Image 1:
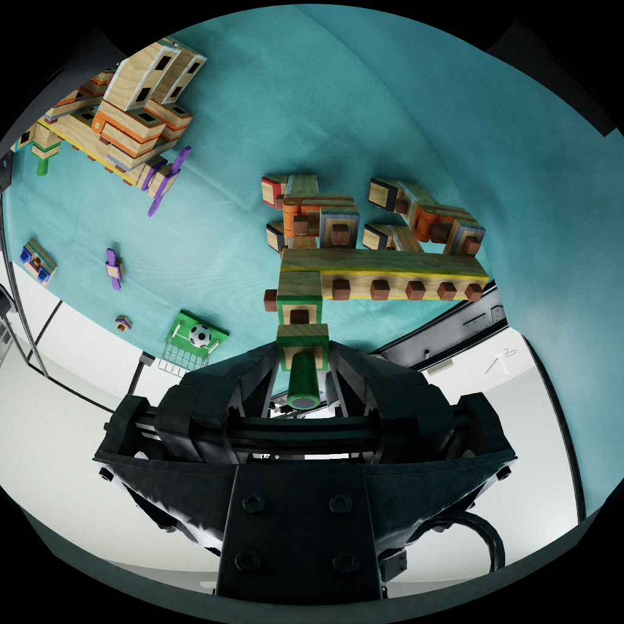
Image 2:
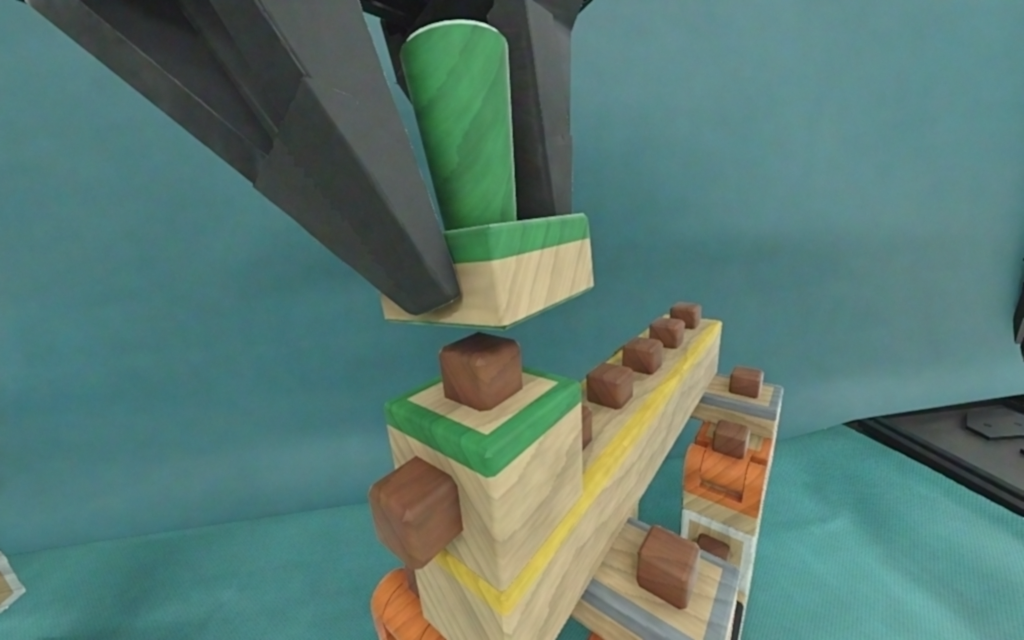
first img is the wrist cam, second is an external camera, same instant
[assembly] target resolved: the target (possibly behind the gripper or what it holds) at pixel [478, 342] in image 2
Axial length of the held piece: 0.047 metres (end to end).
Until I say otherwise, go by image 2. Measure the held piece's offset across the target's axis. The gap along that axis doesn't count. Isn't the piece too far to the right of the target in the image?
Yes
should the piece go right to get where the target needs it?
no
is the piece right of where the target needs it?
yes
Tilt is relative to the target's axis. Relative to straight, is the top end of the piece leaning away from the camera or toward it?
It leans 4 degrees away from the camera.
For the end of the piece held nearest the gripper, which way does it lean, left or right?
left
